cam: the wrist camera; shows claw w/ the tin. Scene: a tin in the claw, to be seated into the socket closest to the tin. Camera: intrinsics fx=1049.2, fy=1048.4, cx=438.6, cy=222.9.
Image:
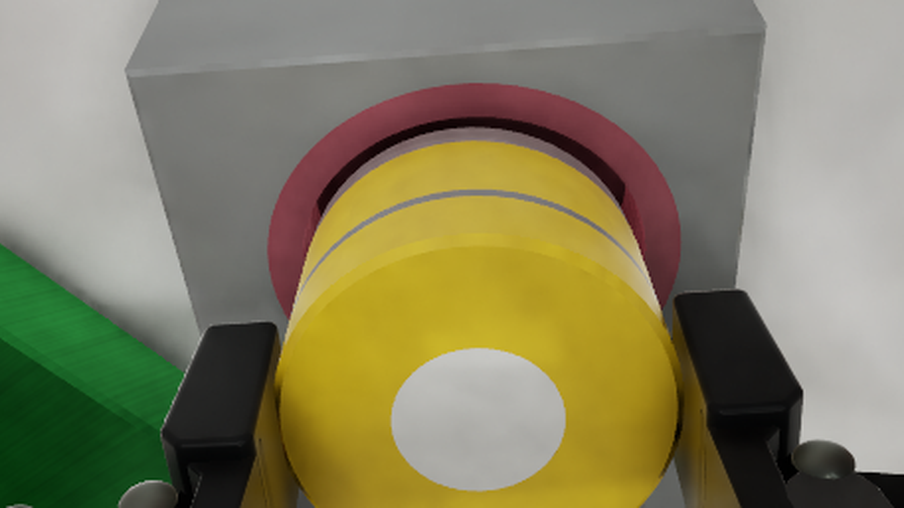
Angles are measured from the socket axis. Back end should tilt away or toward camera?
away
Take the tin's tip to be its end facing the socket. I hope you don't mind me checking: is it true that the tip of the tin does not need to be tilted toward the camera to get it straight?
No
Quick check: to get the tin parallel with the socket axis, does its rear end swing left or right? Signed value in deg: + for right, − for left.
0
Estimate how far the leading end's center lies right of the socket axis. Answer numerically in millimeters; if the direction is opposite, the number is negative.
-0.3
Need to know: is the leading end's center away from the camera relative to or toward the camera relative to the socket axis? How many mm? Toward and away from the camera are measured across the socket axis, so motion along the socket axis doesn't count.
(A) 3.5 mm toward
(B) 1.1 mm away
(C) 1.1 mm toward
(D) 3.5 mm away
A
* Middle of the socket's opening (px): (474, 264)
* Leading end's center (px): (472, 280)
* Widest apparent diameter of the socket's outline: 343 px
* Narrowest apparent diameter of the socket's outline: 267 px
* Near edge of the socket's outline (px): (467, 117)
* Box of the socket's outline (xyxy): [303, 118, 646, 384]
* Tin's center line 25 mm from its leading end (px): (477, 409)
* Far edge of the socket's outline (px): (479, 385)
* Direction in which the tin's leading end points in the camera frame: [0.01, -0.44, 0.90]
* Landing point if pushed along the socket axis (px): (470, 241)
